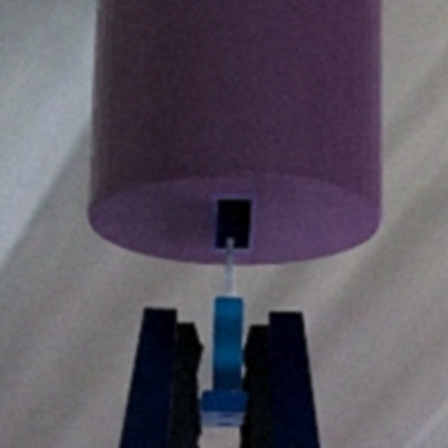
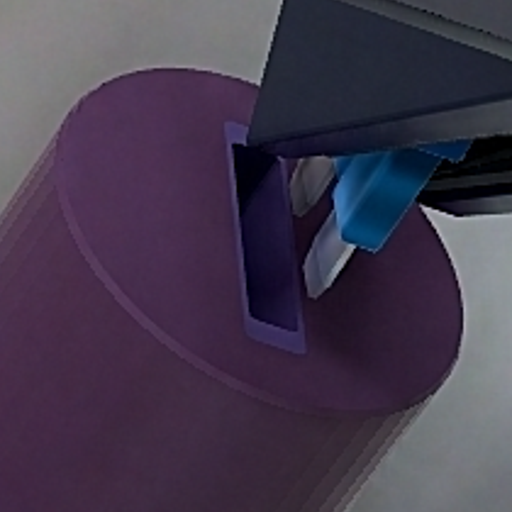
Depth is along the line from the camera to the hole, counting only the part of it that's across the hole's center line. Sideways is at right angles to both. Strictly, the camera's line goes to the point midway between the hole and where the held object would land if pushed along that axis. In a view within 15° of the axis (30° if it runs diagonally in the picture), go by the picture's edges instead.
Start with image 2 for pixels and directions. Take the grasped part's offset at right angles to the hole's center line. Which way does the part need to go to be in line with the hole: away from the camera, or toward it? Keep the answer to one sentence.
It needs to go away from the camera.
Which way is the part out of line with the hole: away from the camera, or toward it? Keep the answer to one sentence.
It is out of line toward the camera.
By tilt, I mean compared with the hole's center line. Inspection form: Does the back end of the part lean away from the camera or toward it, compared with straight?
The back end leans 5° away from the camera.
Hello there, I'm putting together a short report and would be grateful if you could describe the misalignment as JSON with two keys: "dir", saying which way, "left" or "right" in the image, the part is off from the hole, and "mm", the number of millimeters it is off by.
{"dir": "right", "mm": 2.4}
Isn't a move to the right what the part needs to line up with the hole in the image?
No
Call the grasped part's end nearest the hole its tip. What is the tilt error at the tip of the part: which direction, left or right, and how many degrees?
Right, 3°
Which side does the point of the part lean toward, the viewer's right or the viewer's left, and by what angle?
The viewer's right, 3°
